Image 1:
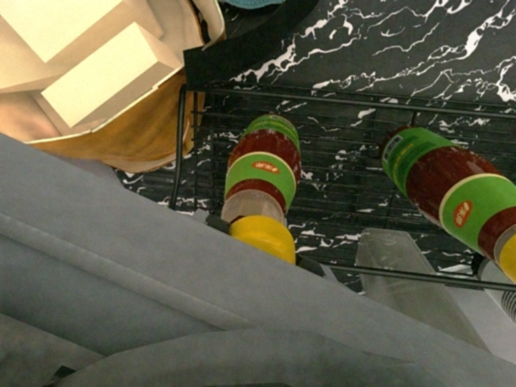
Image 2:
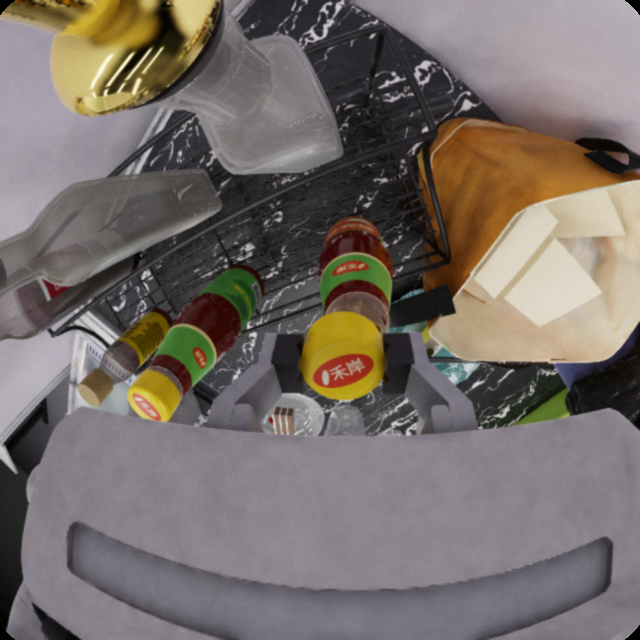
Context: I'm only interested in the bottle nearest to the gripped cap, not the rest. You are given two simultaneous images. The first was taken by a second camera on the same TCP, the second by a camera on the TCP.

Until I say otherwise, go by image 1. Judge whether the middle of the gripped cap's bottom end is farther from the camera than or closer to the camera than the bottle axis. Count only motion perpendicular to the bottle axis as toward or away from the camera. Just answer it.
Farther

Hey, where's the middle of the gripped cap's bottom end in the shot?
x=258, y=247

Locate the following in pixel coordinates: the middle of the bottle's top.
x=247, y=238

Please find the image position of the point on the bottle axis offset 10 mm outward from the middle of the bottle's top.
x=244, y=250

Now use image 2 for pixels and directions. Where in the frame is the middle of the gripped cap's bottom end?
x=343, y=345

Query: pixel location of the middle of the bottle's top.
x=357, y=343

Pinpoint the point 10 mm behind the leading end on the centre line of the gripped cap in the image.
x=343, y=360

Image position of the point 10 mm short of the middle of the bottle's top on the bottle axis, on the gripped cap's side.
x=357, y=356

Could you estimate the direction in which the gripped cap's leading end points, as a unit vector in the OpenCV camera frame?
[0.08, -0.47, 0.88]

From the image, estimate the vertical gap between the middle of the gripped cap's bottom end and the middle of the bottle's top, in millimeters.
3

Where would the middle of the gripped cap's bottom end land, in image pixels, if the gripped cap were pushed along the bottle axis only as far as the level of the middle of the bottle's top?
x=343, y=342

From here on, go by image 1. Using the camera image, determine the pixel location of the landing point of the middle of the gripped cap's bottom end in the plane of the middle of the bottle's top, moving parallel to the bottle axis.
x=258, y=244

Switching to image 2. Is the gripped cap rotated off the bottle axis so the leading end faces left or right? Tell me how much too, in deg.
0 degrees
